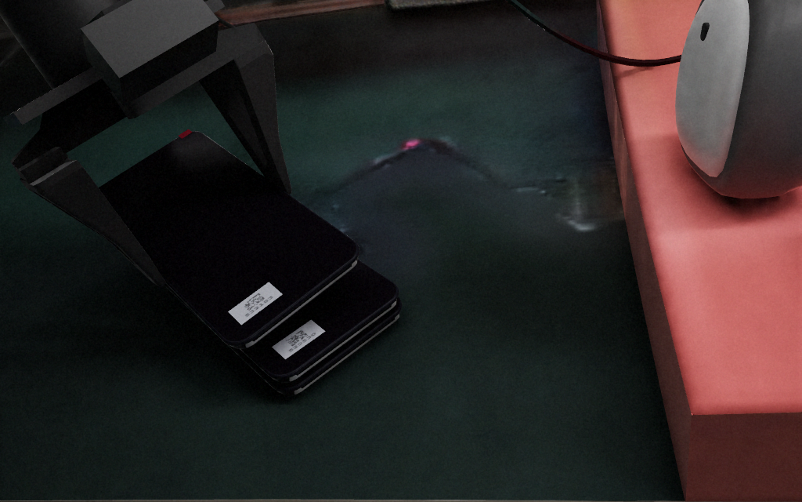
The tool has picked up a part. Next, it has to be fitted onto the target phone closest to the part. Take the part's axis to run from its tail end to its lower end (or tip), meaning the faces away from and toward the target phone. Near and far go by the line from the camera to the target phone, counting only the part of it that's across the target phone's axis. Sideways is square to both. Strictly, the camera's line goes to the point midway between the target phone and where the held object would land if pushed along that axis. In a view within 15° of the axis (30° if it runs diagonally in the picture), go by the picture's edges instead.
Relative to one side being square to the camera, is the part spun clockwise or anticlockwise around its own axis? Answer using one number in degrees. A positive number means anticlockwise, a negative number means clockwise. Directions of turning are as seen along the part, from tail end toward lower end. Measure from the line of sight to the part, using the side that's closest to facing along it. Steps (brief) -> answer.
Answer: Across its lower end, its midline runs from [158, 272] to [271, 193]
Square to the camera, that would run from [152, 263] to [278, 201]
So it's rolled about 14° anticlockwise
Answer: 14

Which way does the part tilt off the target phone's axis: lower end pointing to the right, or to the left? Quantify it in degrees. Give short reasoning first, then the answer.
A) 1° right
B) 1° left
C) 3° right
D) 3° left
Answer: Lower end at [216, 232]
10 mm back along its center line: [209, 218]
If it were straight, that would be at [210, 217]
The difference has a component of 1.2 px to the left
At about 1.99 px/mm, that's 1.2 / 1.99 = 0.6 mm
Its tail end leans asin(0.6 / 10) = 3° that way, so its lower end points to the right
Answer: C

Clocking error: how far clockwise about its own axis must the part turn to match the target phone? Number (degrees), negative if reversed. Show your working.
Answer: Across its lower end, its midline runs from [158, 272] to [271, 193]
Matched to the target phone, that would run from [158, 273] to [271, 193]
So it's rolled about 1° clockwise
Answer: -1

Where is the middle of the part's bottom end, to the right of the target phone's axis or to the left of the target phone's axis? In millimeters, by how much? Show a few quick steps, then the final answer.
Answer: Lower end at [216, 232], target phone at [251, 261]
Gap along the axis ≈ 20.6 mm
Pushed straight on, it lands at [229, 261]
Its miss has a component of 20.5 px to the left
Scale that way ≈ 1.9 px/mm
Offset = 20.5 / 1.9 = 10.8 mm
Answer: 10.8 mm left

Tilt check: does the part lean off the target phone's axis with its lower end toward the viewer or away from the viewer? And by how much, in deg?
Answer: 4° away

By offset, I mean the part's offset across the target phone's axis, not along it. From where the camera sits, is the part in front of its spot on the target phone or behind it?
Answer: behind

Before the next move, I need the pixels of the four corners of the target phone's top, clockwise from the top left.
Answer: [122, 238], [232, 174], [407, 289], [278, 384]

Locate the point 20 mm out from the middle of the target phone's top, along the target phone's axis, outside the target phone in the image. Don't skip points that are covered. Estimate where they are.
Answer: [239, 232]

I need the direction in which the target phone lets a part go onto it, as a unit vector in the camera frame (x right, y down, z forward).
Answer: [0.18, 0.76, 0.63]

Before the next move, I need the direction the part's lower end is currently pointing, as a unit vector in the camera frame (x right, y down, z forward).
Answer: [0.21, 0.69, 0.69]
